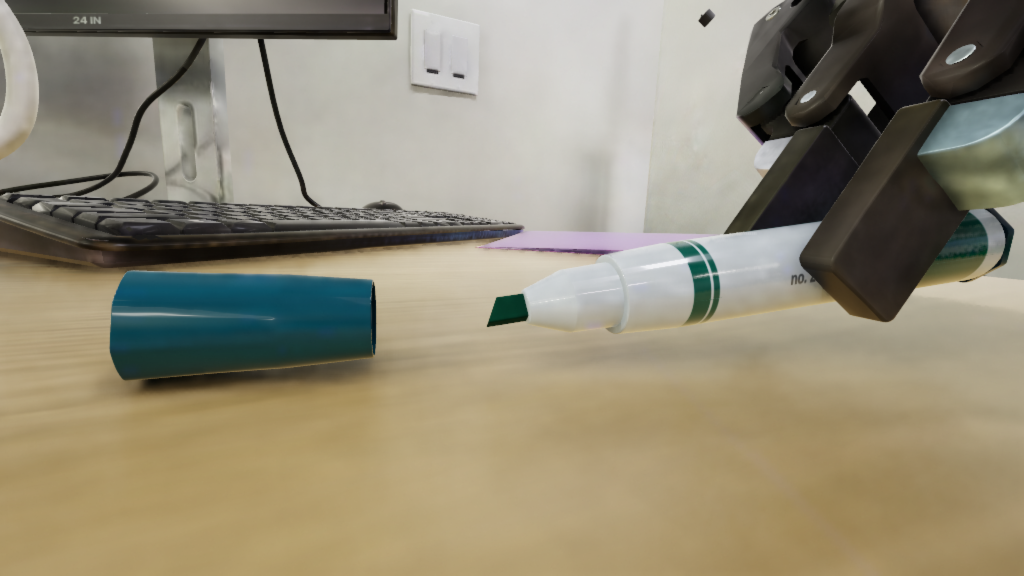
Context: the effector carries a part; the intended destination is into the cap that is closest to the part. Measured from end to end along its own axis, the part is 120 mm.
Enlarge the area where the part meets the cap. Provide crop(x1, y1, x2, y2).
crop(290, 180, 650, 540)
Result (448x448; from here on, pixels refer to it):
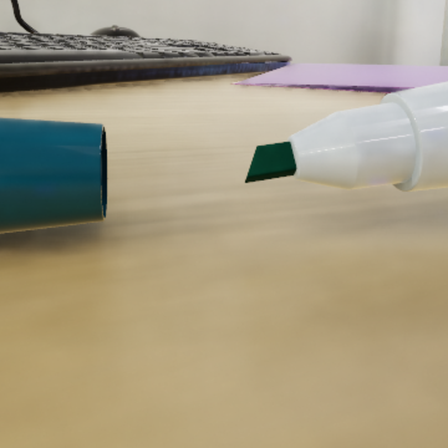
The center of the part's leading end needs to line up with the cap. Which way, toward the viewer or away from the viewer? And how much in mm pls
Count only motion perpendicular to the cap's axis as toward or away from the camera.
Unclear from this view: somewhere between 1.0 mm toward and 11.0 mm away. I'd look again from closer, or from another side.
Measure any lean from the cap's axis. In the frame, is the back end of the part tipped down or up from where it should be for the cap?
up
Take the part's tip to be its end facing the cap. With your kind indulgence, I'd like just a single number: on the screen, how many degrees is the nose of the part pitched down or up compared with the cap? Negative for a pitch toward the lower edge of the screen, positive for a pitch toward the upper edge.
-7°
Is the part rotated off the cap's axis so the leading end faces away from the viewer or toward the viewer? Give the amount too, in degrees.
away, 1 deg
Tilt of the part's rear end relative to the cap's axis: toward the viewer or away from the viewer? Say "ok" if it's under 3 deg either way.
ok
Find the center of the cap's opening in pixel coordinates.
(104, 172)
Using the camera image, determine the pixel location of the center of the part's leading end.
(243, 171)
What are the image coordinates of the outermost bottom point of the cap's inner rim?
(104, 218)
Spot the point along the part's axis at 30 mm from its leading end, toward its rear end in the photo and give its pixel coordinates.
(429, 143)
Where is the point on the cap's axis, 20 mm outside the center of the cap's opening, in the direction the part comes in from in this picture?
(242, 168)
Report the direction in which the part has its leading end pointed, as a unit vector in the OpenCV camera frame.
[-0.96, 0.13, -0.24]
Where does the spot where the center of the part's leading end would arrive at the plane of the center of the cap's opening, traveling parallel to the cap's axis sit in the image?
(102, 175)
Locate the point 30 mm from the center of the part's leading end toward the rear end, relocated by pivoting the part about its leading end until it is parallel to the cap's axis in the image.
(430, 166)
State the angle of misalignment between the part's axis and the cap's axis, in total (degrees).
7 deg
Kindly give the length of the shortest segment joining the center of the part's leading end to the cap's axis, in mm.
3.7 mm
